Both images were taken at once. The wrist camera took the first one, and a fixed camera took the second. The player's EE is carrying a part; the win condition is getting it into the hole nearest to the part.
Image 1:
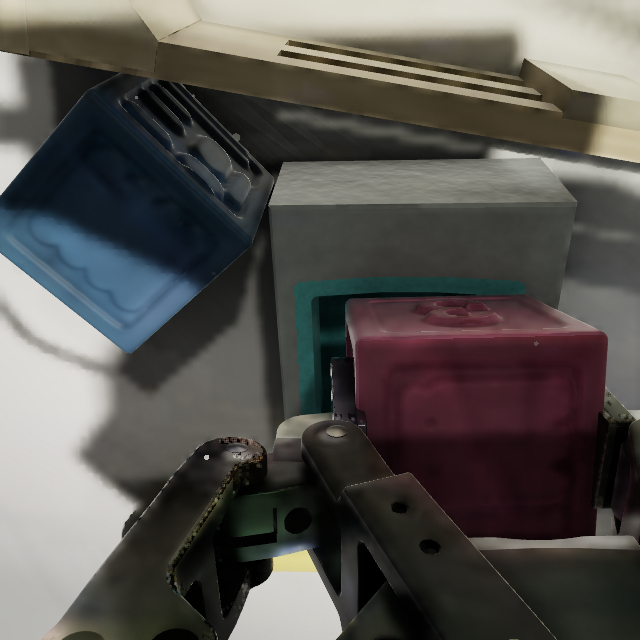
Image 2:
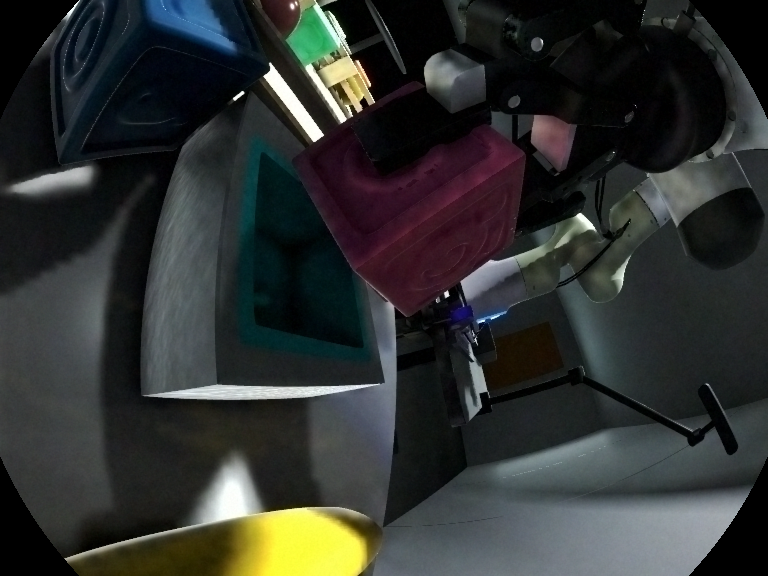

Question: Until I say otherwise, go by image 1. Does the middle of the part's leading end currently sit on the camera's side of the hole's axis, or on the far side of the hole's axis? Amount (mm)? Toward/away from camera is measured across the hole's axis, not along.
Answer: 2.9 mm to the camera's side

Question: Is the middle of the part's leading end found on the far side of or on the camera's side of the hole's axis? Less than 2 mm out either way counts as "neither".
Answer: camera's side

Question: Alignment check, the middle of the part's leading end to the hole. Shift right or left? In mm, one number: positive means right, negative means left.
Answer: -8.8

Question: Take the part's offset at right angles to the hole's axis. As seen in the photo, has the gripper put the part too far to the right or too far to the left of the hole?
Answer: It has put it too far to the right.

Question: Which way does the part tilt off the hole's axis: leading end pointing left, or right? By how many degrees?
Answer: 7° left

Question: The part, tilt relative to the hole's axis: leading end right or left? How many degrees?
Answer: 7° left

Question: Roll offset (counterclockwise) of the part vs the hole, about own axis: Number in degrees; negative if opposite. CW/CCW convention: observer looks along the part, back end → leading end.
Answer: 0

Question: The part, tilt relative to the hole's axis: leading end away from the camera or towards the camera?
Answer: away

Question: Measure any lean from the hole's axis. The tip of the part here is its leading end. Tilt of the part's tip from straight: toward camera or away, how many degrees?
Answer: Away, 19°
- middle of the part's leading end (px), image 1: (435, 383)
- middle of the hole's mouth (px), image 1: (404, 374)
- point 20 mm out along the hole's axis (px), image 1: (408, 414)
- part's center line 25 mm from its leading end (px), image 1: (452, 411)
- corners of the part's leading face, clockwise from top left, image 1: (345, 297), (527, 293), (520, 464), (348, 468)
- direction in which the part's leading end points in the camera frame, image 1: [0.00, -0.19, 0.98]
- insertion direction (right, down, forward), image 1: [0.05, -0.51, 0.86]
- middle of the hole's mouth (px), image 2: (313, 255)
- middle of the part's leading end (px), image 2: (350, 243)
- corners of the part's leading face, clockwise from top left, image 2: (287, 159), (349, 229), (407, 319), (352, 272)
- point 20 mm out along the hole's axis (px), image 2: (366, 233)
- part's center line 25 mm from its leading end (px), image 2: (408, 202)
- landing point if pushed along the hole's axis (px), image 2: (325, 253)
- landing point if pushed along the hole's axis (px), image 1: (431, 363)
